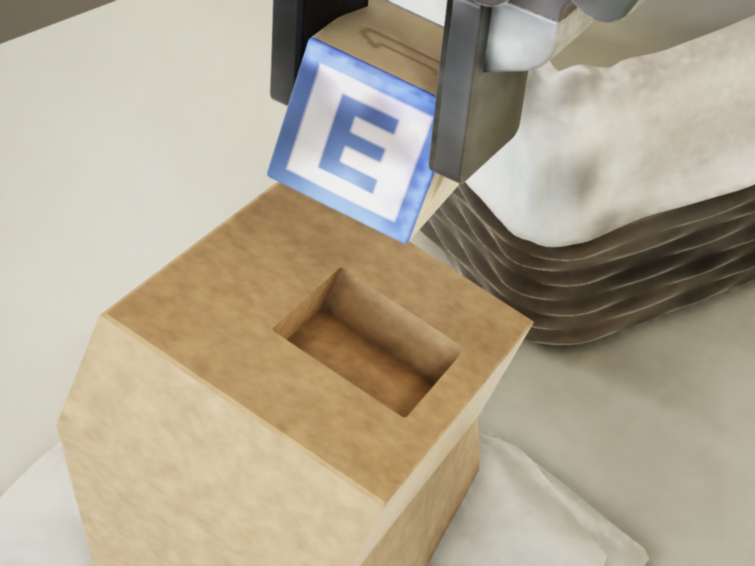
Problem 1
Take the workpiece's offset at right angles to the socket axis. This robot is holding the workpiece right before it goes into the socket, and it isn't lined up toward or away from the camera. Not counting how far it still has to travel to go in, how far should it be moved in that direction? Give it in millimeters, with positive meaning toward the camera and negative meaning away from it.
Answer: +4.8 mm
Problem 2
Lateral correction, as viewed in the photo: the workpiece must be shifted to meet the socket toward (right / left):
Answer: Right
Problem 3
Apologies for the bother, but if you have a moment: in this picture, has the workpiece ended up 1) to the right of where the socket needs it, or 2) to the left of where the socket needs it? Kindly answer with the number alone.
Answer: 2
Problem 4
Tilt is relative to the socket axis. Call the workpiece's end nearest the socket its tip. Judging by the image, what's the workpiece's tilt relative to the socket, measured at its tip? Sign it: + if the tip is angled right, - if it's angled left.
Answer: 6°
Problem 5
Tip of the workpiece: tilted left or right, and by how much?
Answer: Right by 6°
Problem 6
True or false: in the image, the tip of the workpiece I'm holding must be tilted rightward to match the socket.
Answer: False
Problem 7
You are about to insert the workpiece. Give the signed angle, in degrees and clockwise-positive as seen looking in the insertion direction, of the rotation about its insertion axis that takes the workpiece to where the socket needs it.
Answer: +3°
